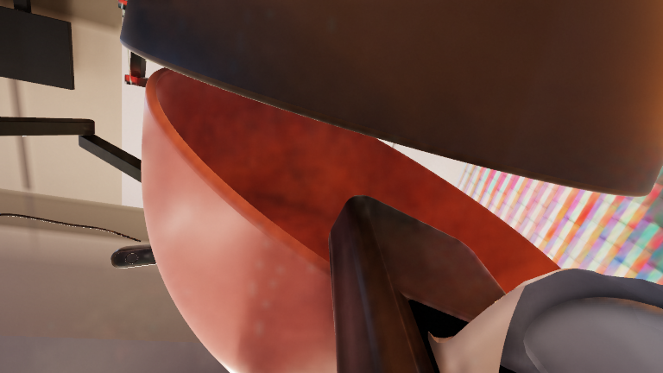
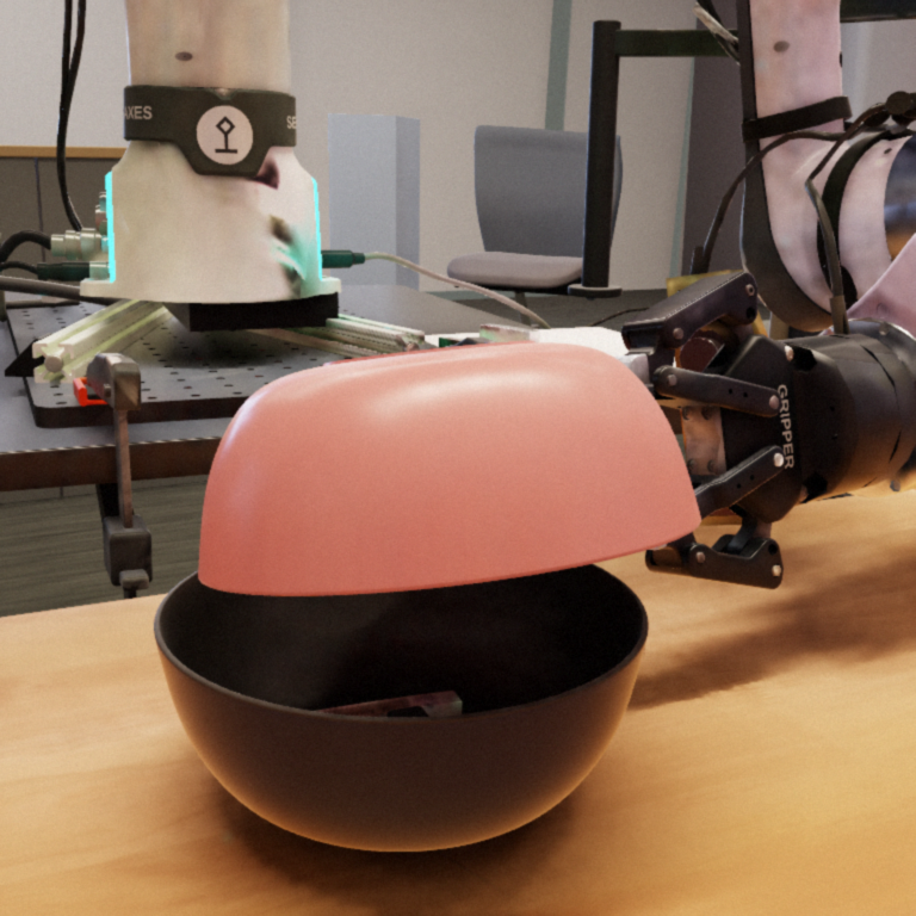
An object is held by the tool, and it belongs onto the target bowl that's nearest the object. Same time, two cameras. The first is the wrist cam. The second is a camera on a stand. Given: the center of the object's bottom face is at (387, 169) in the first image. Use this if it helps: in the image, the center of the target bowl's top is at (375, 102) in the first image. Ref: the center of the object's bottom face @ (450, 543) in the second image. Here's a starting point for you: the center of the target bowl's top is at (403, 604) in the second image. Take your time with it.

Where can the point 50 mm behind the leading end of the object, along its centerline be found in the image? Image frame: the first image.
(329, 261)

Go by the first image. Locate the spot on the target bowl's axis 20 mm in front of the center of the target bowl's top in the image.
(361, 147)

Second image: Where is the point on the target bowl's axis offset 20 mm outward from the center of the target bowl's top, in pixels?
(404, 550)

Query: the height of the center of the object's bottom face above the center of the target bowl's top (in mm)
23 mm

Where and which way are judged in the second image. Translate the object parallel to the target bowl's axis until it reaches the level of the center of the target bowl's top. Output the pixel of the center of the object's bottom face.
(449, 607)

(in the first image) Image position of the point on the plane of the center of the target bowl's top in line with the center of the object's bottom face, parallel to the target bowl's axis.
(407, 112)

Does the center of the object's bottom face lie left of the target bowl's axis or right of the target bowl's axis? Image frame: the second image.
Right

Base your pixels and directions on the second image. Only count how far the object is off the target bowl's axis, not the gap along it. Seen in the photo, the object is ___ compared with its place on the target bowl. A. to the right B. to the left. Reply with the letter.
A

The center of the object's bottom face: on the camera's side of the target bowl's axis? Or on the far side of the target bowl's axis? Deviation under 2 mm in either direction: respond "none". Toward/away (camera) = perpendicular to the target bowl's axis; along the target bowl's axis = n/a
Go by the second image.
Camera's side

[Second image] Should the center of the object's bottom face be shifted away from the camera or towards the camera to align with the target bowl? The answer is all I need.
Away

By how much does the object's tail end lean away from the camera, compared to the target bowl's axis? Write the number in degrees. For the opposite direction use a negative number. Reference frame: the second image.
+11

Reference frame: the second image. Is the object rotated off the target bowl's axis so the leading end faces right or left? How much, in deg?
Right, 7°

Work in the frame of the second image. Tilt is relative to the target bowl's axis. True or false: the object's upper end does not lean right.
true
